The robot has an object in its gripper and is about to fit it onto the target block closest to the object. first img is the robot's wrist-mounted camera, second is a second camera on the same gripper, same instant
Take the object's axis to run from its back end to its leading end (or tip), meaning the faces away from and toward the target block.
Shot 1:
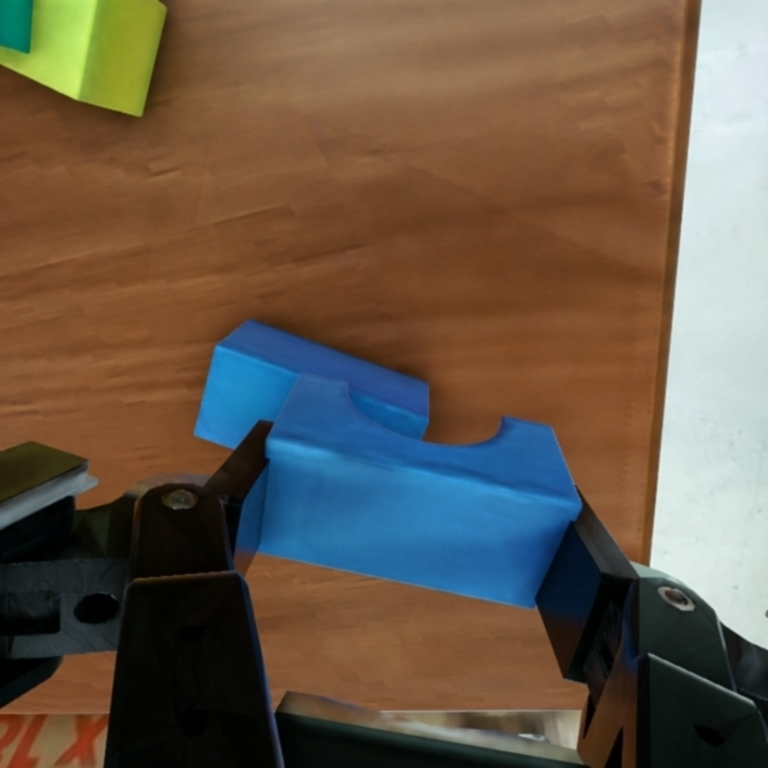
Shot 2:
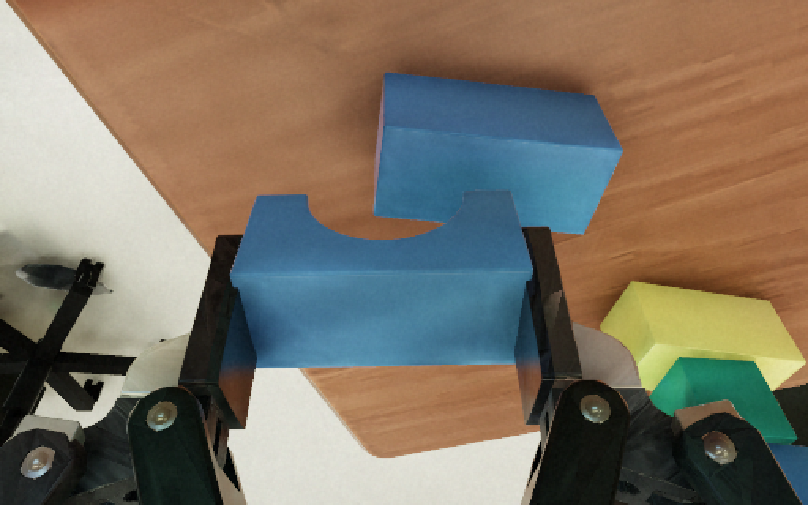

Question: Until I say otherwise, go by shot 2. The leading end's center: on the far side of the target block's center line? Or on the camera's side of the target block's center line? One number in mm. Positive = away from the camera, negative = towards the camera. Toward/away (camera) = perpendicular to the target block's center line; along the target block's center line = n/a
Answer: 4.0

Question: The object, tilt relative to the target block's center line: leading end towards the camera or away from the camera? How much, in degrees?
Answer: 5° away

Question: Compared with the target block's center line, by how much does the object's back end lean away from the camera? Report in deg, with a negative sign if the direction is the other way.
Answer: -5

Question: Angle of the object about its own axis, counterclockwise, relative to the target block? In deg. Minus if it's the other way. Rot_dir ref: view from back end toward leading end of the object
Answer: 8

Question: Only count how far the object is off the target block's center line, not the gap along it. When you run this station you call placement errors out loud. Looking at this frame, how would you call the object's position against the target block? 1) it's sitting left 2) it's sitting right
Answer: 1
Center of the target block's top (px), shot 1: [308, 428]
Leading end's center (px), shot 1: [413, 448]
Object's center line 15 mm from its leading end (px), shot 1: [411, 486]
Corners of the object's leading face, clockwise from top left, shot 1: [300, 371], [552, 424], [515, 517], [287, 470]
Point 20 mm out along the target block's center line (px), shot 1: [290, 466]
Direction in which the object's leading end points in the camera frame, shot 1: [0.08, -0.44, 0.89]
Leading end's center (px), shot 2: [385, 239]
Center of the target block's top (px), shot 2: [493, 185]
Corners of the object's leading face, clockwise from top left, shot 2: [256, 193], [511, 188], [500, 280], [275, 284]
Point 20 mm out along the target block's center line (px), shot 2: [504, 237]
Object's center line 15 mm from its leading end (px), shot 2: [385, 279]
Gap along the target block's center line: 11.9 mm
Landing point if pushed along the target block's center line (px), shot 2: [385, 209]
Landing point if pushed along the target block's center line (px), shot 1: [414, 427]

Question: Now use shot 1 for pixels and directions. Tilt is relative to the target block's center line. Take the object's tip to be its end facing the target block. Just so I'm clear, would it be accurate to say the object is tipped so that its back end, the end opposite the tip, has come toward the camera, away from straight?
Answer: No

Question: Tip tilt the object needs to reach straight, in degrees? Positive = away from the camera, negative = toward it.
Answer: +5°
